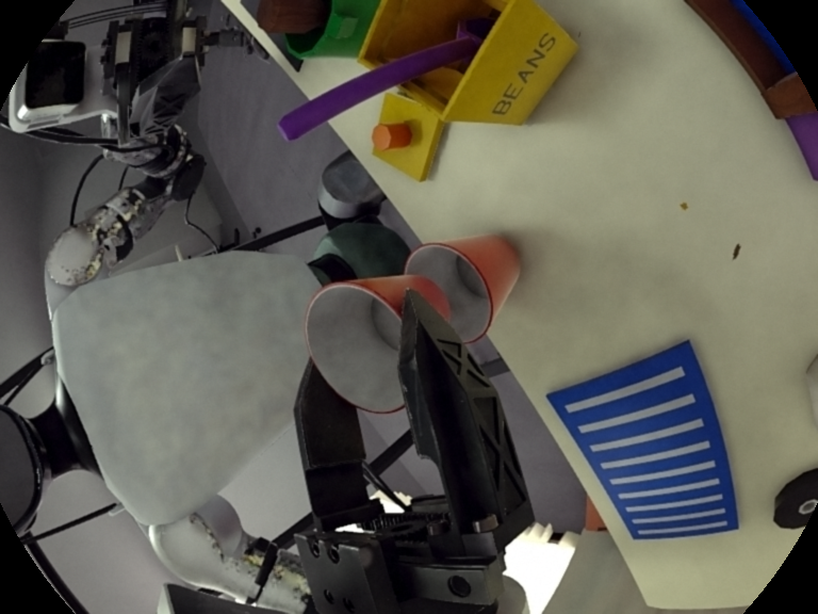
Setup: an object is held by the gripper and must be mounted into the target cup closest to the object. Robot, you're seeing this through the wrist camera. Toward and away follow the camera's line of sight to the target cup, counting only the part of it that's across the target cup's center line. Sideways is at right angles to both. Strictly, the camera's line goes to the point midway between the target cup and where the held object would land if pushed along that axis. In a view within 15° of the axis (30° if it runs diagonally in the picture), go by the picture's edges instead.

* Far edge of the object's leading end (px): [393, 325]
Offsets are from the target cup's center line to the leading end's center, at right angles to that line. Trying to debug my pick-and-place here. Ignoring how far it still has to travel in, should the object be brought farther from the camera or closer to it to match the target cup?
Closer
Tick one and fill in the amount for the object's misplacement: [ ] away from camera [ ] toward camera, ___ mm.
Away from camera, 11.2 mm
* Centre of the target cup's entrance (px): [444, 296]
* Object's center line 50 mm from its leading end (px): [355, 353]
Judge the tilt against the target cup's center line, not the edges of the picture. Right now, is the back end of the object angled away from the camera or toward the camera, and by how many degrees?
Toward the camera, 18.5 degrees
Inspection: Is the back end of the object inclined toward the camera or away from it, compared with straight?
The back end is inclined 18.5° toward the camera.
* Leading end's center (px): [417, 309]
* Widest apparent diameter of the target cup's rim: 103 px
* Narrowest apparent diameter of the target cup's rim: 72 px
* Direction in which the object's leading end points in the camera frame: [0.47, -0.31, 0.83]
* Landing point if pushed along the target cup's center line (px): [429, 301]
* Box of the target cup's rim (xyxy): [406, 246, 489, 341]
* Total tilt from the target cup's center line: 18.5 degrees
